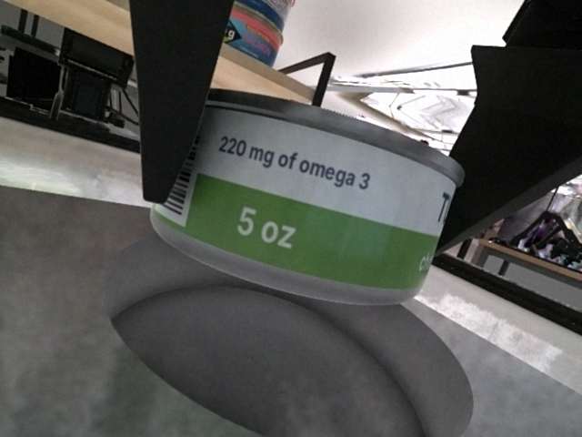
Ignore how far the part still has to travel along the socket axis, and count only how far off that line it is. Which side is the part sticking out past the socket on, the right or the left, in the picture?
left
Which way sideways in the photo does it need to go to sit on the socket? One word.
right
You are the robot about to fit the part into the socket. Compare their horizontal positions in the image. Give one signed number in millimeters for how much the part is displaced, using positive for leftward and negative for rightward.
+6.2 mm
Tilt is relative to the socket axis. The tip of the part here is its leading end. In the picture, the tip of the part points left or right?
right
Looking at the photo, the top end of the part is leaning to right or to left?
left
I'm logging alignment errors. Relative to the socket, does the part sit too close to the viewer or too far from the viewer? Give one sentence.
It sits too far from the viewer.
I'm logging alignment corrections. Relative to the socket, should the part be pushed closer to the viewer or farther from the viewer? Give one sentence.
It should be pushed closer to the viewer.
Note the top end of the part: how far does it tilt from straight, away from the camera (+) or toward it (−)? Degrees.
3°
